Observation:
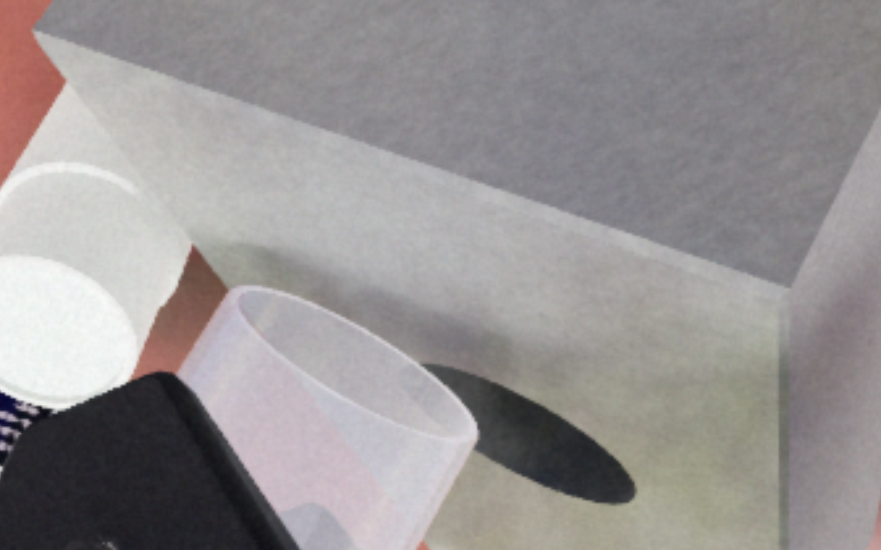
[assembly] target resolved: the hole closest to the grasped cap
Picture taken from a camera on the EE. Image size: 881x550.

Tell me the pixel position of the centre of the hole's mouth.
(516, 436)
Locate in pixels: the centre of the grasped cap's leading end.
(353, 367)
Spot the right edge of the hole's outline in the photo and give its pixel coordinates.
(630, 501)
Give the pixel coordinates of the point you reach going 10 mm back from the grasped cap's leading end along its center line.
(295, 465)
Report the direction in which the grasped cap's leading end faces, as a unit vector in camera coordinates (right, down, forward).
[0.47, -0.85, 0.24]
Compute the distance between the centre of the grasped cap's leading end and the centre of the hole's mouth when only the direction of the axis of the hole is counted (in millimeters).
5.3
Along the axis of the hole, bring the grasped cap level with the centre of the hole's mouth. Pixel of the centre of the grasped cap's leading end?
(382, 318)
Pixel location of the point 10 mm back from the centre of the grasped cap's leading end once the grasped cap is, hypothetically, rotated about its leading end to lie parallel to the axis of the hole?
(295, 464)
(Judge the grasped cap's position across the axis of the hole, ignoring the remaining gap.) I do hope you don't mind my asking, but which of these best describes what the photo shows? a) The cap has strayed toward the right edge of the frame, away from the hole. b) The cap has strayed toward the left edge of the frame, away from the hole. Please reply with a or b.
b
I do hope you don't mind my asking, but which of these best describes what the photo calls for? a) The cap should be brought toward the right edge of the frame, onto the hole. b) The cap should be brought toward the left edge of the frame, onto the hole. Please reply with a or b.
a
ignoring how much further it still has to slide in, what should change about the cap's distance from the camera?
make it farther
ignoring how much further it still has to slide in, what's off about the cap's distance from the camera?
it's too close
